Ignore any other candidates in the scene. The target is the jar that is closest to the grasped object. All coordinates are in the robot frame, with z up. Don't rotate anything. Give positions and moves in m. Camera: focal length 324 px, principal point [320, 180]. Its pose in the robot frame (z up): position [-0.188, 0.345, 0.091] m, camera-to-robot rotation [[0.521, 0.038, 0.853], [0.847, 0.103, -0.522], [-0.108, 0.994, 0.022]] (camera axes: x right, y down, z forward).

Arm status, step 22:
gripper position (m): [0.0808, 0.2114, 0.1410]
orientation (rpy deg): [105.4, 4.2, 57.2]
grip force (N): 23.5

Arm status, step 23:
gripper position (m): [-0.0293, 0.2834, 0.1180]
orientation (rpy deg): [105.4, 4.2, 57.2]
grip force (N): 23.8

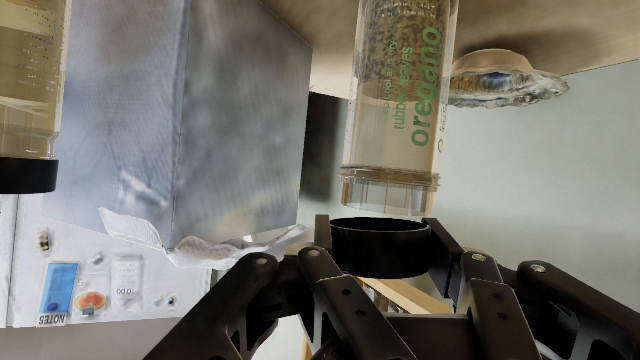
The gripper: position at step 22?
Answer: [0.0808, 0.2114, 0.1410]
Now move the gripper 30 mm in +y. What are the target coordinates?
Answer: [-0.0293, 0.3134, 0.1180]
